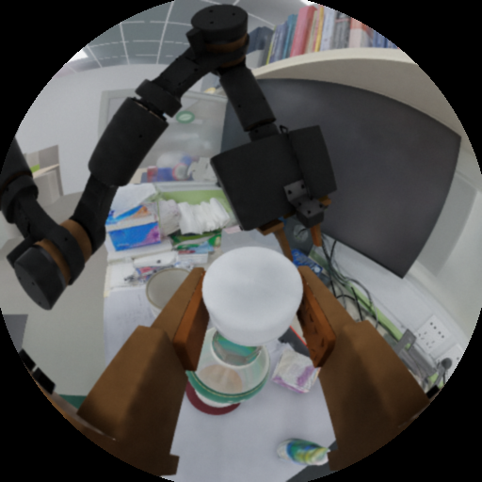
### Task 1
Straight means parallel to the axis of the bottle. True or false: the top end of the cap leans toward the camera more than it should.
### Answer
True
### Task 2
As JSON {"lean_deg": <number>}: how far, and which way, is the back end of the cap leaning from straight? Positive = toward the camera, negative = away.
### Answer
{"lean_deg": 14}
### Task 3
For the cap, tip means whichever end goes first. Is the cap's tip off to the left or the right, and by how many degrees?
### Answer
The right, 8°
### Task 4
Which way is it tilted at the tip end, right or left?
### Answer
right
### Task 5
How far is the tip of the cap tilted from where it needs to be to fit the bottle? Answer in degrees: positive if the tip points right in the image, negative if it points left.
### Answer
+8°
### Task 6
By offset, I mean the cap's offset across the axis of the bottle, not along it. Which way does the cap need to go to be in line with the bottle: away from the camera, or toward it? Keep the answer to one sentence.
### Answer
It needs to go away from the camera.
